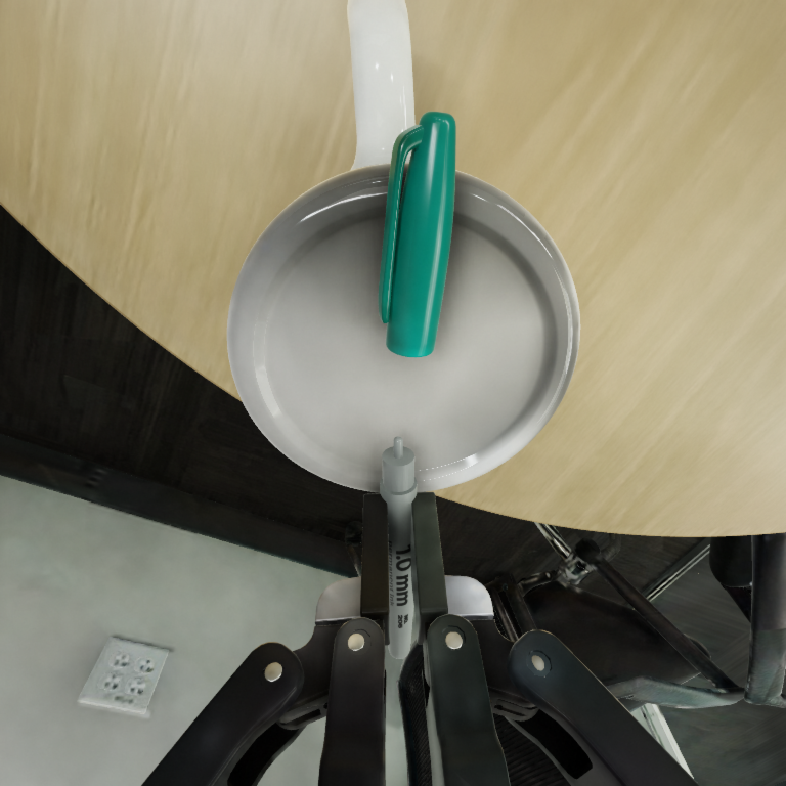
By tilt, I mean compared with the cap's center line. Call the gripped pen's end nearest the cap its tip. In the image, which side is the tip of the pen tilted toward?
Left
